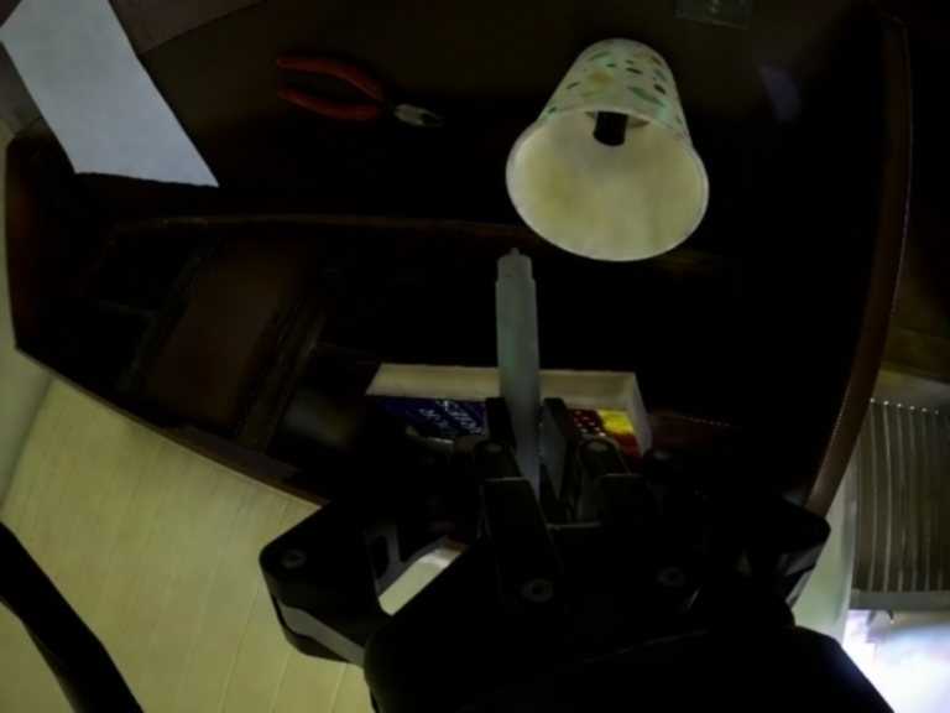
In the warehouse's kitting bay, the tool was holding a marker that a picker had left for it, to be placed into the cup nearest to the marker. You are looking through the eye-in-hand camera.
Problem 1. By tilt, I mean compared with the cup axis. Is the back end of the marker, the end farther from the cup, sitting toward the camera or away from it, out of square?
Away from it
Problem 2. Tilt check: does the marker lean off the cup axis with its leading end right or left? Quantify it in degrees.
16.4 degrees left
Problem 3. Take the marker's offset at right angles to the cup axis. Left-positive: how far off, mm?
32.9 mm
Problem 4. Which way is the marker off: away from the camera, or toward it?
away
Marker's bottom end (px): (513, 248)
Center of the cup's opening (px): (606, 193)
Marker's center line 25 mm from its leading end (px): (516, 303)
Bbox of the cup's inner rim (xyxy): [513, 111, 701, 256]
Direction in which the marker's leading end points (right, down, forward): [0.00, -0.96, 0.27]
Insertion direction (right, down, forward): [0.28, -0.86, 0.43]
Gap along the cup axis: 30.8 mm
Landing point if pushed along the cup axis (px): (529, 200)
